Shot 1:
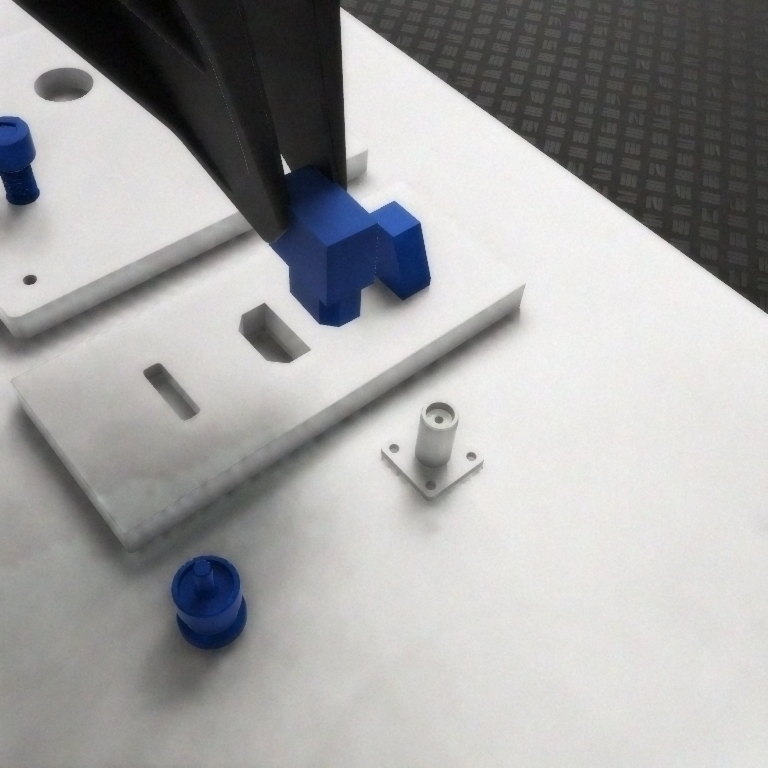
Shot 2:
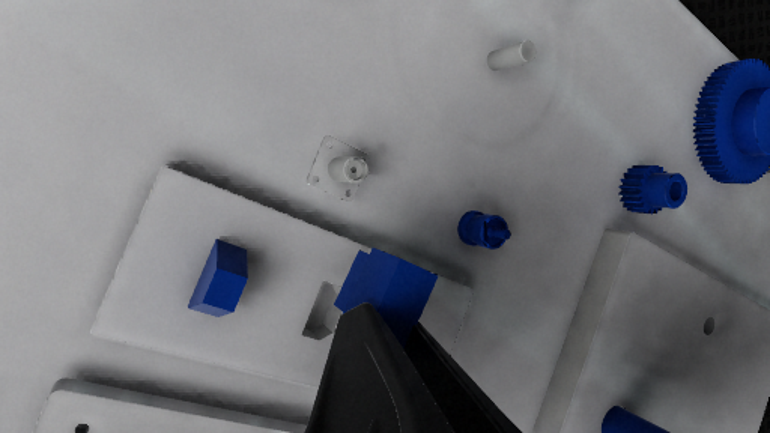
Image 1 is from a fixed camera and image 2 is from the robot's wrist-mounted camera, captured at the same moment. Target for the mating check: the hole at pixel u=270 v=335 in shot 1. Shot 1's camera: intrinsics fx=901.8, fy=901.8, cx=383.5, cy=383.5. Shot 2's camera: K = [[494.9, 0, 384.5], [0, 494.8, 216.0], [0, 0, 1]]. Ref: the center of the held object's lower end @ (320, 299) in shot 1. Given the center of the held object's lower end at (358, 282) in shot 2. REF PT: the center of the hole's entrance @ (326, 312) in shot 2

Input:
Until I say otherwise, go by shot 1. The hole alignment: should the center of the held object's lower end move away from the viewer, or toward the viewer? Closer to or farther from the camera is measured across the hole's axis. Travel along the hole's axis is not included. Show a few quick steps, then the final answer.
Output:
Shot 1: leading end at (320, 299), hole at (270, 335)
Shot 2: leading end at (358, 282), hole at (326, 312)
Let g be the gap along the axis, d the offset away from shot 1's camera, and s the offset to the right in shot 1
s ≈ 11.5 mm
In shot 1 it looks 7.0 mm out along the axis: 0.65 g + 0.76 d - 0.03 s = 7.0
In shot 2 it looks -12.1 mm across the axis (down is positive): 0.96 d - 0.27 s = -12.1
Solving: g = 22.3 mm, d = -9.4 mm
So: Away

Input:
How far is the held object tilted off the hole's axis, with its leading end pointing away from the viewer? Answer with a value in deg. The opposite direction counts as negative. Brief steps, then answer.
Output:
If it were straight, the held object would be seen about 43° from end-on
It's seen about 43° from end-on
Its tail end leans 43 - 43 = 0°
So: 0
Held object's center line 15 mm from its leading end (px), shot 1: (320, 247)
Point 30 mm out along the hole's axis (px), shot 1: (264, 242)
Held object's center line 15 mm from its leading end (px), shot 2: (381, 295)
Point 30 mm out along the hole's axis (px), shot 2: (362, 342)
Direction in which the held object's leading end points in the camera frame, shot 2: [-0.43, -0.11, 0.90]
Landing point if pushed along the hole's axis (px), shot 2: (332, 267)
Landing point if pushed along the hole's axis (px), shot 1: (320, 365)

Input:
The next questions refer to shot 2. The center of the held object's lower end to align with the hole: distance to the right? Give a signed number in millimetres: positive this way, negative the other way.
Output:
-2.3

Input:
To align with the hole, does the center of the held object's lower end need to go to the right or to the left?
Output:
Left
